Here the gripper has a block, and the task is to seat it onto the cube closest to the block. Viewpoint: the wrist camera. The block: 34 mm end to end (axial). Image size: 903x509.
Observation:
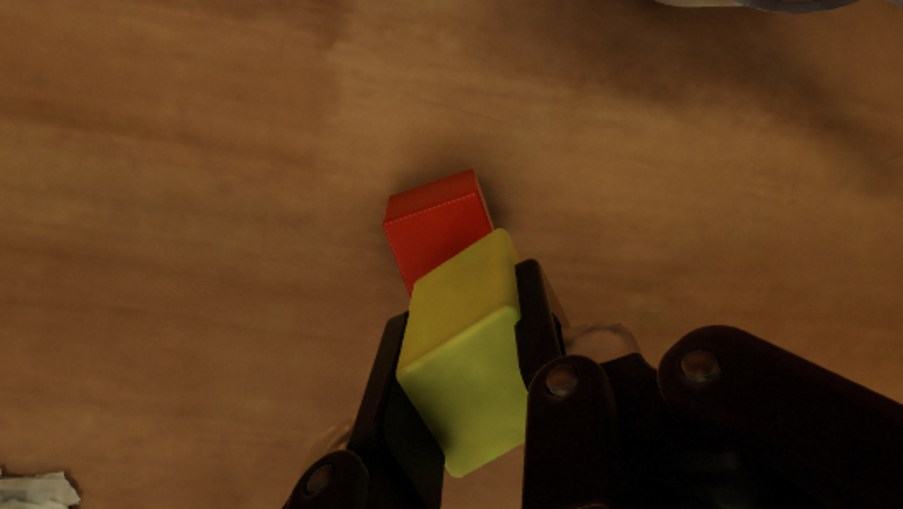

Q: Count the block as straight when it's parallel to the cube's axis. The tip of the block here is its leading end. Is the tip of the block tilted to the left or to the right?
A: The tip is tilted to the right.
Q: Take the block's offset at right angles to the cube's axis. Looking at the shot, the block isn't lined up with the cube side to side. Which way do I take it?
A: Left
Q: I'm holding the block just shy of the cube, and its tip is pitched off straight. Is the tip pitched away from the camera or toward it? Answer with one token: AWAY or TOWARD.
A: TOWARD
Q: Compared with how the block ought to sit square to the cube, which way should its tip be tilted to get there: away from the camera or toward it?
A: Away from the camera
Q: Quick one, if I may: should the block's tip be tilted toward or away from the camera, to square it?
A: Away
